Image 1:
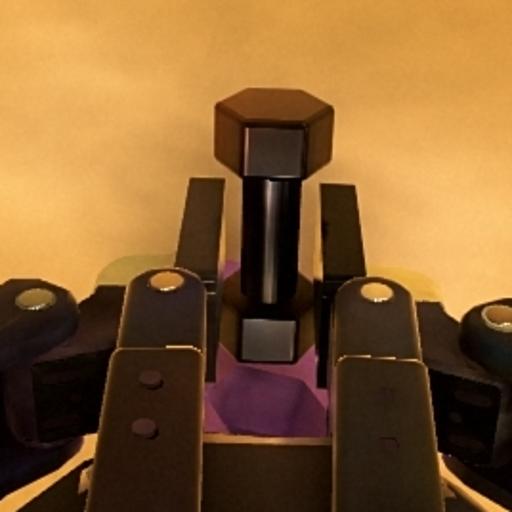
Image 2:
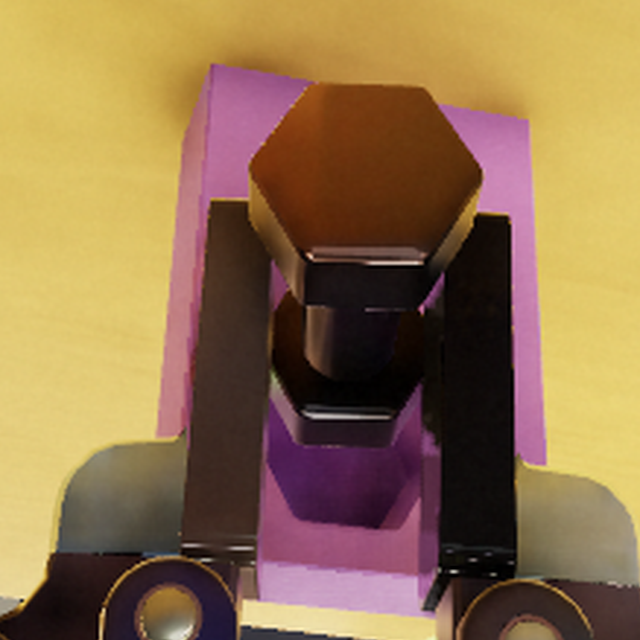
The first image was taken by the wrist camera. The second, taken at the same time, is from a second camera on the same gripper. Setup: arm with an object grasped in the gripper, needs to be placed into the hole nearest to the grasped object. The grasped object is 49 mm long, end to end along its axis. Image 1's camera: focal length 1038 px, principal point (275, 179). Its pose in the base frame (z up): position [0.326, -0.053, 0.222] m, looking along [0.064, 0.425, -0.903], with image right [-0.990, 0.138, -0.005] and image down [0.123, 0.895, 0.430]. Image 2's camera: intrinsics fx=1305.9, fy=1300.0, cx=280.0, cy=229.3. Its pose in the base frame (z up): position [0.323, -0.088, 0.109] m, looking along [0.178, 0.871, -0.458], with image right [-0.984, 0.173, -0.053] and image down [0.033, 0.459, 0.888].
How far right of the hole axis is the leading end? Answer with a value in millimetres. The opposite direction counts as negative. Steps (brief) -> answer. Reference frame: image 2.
Leading end at (344, 378), hole at (349, 433)
Gap along the axis ≈ 13.8 mm
Pushed straight in, it lands at (313, 413)
Its miss has a component of 35.4 px left
Scale that way ≈ 7.31 px/mm
Offset = 35.4 / 7.31 = 4.8 mm
Answer: -4.8
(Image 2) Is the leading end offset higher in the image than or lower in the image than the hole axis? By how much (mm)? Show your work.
Leading end at (344, 378), hole at (349, 433)
Gap along the axis ≈ 13.8 mm
Pushed straight in, it lands at (313, 413)
Its miss has a component of 17.3 px up in the image
Scale that way ≈ 7.26 px/mm
Offset = 17.3 / 7.26 = 2.4 mm
Answer: Higher, 2.4 mm
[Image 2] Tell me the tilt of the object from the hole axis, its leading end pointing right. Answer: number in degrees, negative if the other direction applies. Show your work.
Leading end at (344, 378)
30 mm back along its center line: (356, 264)
If it were straight, that would be at (428, 281)
The difference has a component of 69.1 px left
At about 9.31 px/mm, that's 69.1 / 9.31 = 7.4 mm
Its rear end leans asin(7.4 / 30) = 14° that way, so its leading end points right
Answer: 14
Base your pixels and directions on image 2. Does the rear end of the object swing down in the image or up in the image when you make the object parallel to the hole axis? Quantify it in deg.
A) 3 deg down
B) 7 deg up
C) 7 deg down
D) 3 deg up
A
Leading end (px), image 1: (266, 341)
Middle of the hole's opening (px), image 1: (271, 409)
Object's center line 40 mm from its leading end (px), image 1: (273, 151)
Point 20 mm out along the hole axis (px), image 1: (300, 328)
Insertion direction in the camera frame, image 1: [-0.28, 0.87, 0.41]
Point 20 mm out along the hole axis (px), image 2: (398, 383)
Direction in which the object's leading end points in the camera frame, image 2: [0.00, 0.49, 0.87]
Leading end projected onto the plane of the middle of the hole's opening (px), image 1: (247, 396)
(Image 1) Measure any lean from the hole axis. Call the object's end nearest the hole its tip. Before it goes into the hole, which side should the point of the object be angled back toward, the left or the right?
It should be angled back toward the left.
